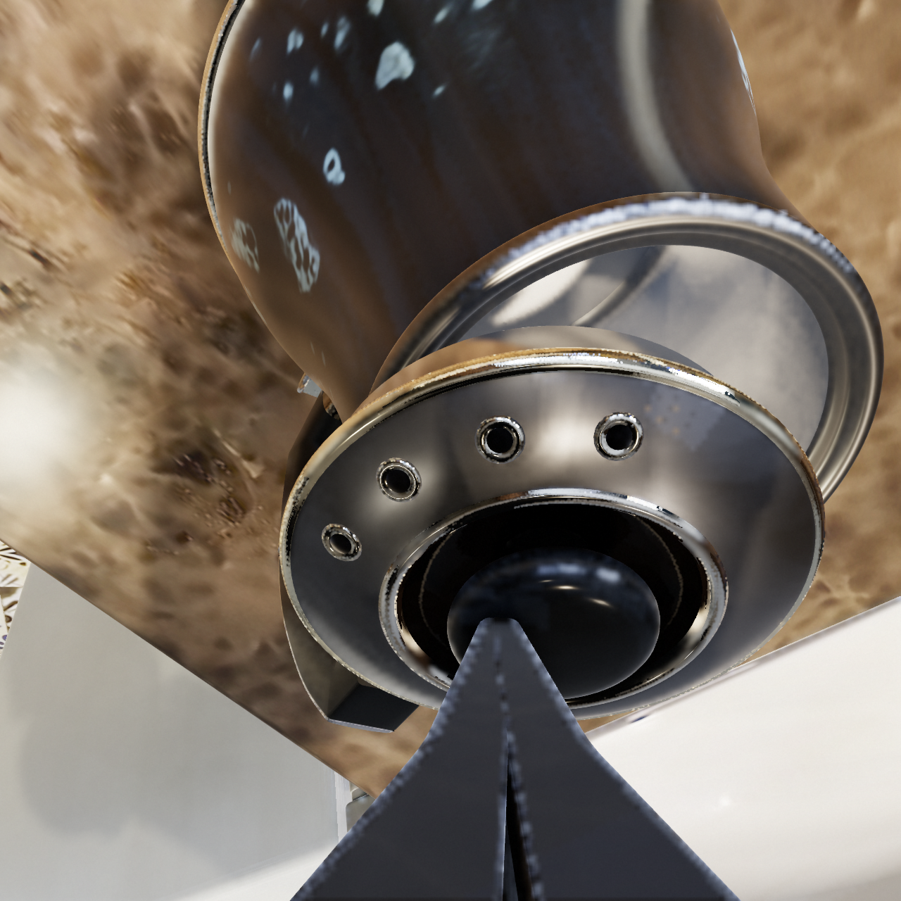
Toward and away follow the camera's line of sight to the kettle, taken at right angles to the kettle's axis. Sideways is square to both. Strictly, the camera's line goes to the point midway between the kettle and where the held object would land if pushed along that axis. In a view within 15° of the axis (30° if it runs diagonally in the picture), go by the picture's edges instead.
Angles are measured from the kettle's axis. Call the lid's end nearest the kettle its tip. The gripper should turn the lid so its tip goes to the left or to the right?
So the tip goes to the left.
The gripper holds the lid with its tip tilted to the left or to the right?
The tip is tilted to the right.
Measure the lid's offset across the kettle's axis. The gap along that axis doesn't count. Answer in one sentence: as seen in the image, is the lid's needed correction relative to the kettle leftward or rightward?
Its needed correction is rightward.
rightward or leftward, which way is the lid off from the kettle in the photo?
leftward
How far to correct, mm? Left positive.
-16.1 mm
